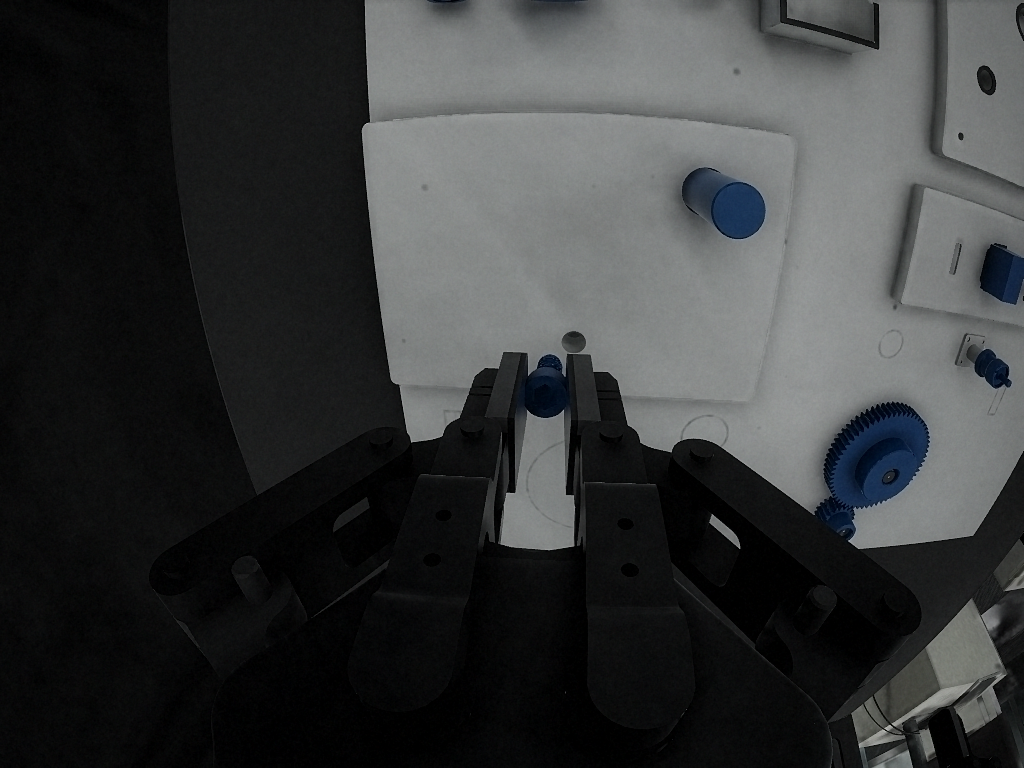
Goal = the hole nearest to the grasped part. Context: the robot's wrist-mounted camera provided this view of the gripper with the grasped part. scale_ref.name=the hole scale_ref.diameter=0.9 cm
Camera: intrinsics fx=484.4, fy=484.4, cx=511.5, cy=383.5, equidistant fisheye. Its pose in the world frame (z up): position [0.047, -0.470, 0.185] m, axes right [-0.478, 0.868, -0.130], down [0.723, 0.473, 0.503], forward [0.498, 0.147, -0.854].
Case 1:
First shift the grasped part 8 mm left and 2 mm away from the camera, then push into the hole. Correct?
No. That move goes the wrong way. Swing the grasped part's rear end 10 degrees away from the camera, pivoting on its leading end. Move the grasped part 8 mm right and 2 mm away from the camera. Then slide it straight in.

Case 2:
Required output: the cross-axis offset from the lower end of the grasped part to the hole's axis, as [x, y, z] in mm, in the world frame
[-1.5, 7.8, 0.0]

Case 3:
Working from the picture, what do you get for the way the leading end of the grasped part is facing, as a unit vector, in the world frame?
[0.16, 0.08, -0.98]

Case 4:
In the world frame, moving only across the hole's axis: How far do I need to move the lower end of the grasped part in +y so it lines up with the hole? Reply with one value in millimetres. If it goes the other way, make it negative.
8
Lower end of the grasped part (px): [550, 366]
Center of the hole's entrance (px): [573, 342]
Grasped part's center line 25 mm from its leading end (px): [545, 393]
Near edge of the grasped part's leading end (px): [550, 354]
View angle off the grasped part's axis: 18 degrees
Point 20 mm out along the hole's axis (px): [572, 367]
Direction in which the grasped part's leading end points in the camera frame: [0.12, -0.34, 0.93]
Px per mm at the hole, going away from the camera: 2.4

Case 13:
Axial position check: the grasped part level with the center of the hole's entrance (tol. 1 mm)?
No
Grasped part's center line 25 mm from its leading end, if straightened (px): [544, 407]
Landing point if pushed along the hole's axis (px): [554, 335]
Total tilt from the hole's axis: 10 degrees
